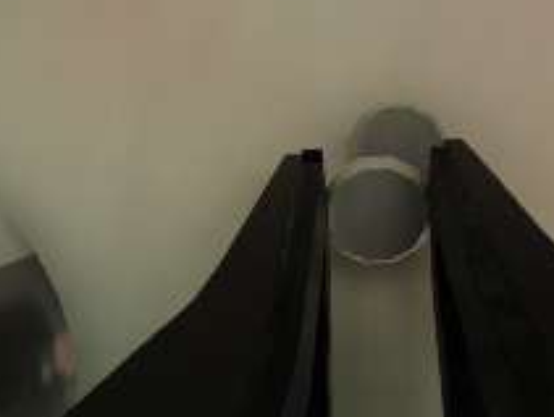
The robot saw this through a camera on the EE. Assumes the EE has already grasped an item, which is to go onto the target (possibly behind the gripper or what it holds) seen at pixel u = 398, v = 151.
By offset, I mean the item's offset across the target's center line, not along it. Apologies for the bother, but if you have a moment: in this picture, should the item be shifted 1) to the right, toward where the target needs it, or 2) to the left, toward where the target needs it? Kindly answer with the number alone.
1
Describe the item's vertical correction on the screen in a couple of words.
Move it up
